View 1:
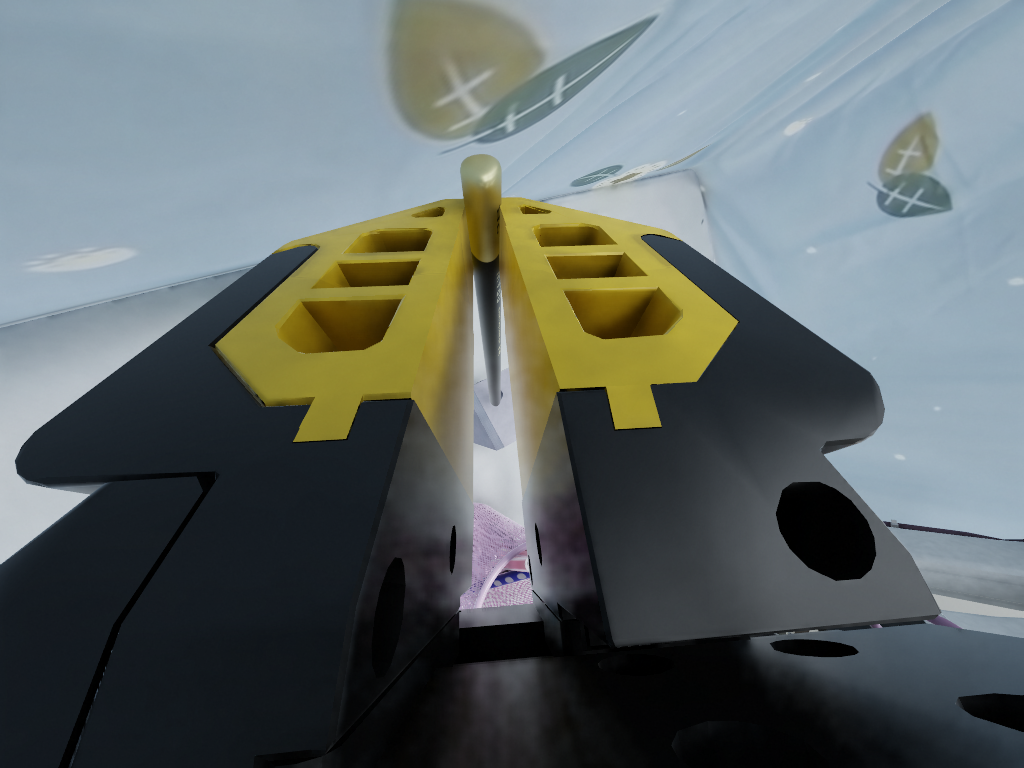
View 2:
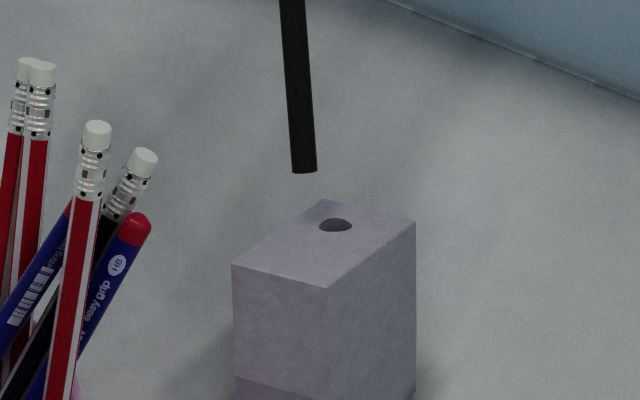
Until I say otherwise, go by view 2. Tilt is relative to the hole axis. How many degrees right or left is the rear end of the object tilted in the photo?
3° left.

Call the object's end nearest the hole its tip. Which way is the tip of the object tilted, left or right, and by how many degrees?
Right, 3 degrees

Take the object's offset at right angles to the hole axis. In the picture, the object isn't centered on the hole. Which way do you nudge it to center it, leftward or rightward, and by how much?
Rightward, 8.2 mm

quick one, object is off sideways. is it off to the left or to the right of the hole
to the left

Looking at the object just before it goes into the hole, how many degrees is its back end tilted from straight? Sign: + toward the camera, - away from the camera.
-9°

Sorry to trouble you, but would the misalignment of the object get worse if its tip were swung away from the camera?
No
